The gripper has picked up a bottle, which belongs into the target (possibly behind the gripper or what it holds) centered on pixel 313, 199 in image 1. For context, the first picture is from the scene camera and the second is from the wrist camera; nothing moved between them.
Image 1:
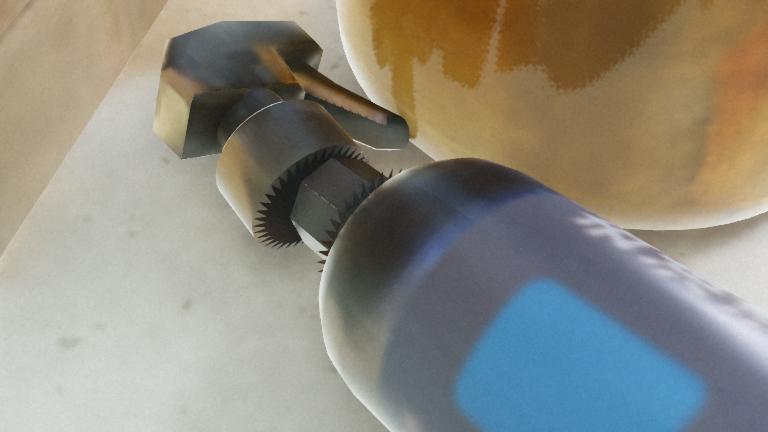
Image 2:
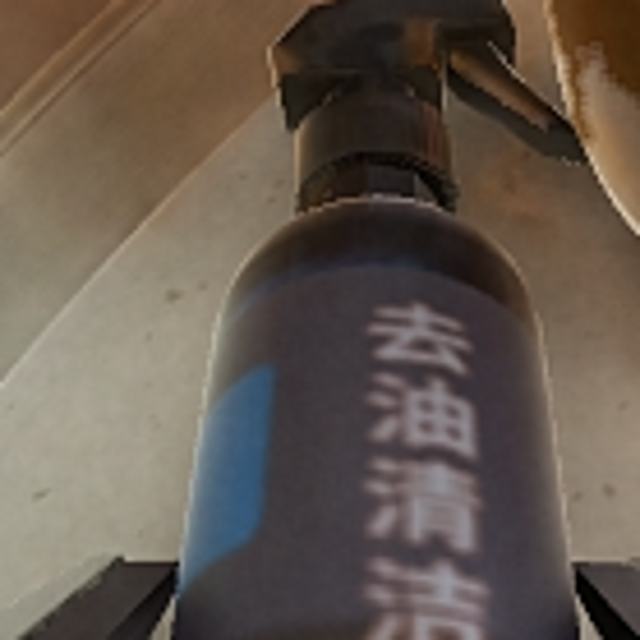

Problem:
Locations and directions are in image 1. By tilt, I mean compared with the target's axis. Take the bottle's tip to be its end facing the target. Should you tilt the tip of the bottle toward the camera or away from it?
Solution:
toward

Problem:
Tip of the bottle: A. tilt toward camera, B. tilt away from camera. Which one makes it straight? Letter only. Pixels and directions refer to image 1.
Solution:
A

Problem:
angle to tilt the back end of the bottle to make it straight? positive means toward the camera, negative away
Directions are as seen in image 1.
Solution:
-14°

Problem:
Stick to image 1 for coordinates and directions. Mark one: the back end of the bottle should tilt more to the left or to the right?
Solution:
left

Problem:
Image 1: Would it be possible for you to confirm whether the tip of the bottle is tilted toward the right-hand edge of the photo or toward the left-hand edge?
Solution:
It is tilted toward the left-hand edge.

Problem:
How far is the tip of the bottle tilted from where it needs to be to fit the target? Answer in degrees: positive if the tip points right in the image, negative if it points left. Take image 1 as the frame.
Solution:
-9°

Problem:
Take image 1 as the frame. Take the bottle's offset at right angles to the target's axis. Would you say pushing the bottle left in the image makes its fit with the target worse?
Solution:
No

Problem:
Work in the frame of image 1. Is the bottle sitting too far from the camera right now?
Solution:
No
